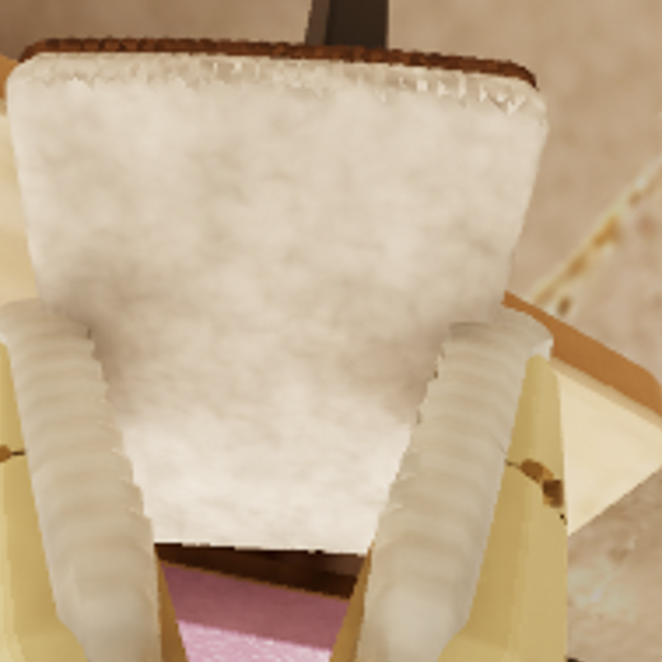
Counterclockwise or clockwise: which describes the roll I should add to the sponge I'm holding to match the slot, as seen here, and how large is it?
Clockwise, 6°.
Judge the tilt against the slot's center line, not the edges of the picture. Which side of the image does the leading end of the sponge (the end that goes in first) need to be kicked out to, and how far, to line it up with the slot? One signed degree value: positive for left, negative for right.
7°
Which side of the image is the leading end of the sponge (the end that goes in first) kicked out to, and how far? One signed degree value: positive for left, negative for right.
-7°
